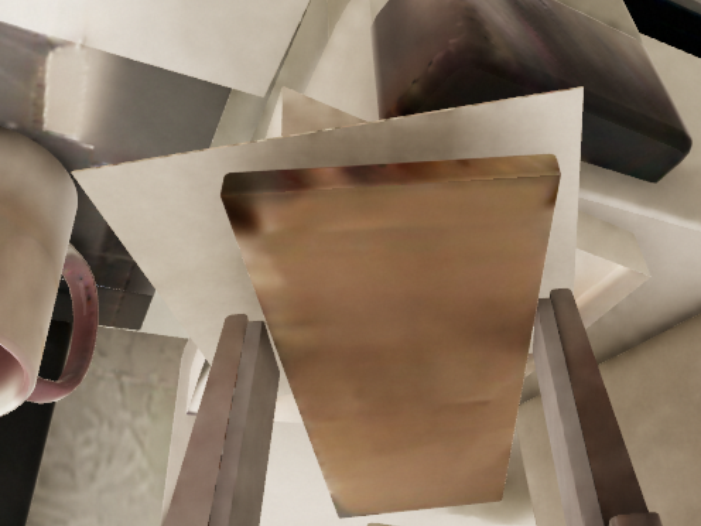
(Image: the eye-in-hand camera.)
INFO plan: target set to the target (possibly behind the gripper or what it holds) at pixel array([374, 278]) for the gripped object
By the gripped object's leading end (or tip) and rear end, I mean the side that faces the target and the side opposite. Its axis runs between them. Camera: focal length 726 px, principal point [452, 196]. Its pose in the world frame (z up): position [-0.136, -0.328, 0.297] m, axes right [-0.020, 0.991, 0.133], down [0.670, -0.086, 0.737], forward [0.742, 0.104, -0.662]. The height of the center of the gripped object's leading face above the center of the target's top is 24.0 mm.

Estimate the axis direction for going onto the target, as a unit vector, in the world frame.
[0.00, 0.00, -1.00]

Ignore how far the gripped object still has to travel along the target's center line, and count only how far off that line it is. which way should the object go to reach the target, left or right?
left

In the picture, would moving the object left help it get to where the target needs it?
Yes

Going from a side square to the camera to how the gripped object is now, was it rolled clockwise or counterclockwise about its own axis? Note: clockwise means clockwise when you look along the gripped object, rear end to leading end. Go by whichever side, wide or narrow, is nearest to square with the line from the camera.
counterclockwise

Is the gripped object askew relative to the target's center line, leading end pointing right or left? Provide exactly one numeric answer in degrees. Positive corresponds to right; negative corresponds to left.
+3

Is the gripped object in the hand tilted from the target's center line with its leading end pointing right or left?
right

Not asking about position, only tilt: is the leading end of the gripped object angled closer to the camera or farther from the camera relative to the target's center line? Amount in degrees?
farther, 1°

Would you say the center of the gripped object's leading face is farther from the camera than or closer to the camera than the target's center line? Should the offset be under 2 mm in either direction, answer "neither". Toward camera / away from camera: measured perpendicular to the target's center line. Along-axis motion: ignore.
farther

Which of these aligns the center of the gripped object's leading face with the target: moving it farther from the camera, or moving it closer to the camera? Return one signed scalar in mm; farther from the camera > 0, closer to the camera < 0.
-7

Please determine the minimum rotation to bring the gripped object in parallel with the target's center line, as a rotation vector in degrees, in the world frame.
[-3, 1, 0]

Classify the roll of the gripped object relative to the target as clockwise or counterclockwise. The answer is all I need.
clockwise

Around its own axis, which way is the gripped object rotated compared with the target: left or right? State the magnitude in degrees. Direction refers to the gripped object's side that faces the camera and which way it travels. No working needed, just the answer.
right, 5°
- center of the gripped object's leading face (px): [413, 377]
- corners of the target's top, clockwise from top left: [68, 172], [584, 86], [572, 346], [237, 403]
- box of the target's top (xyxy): [68, 86, 584, 403]
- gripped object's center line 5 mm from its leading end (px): [413, 397]
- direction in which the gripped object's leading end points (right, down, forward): [-0.07, -0.73, 0.68]
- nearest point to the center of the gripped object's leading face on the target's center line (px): [381, 365]
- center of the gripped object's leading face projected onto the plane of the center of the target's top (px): [403, 292]
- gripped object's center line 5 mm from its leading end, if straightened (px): [415, 397]
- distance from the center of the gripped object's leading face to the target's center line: 10 mm
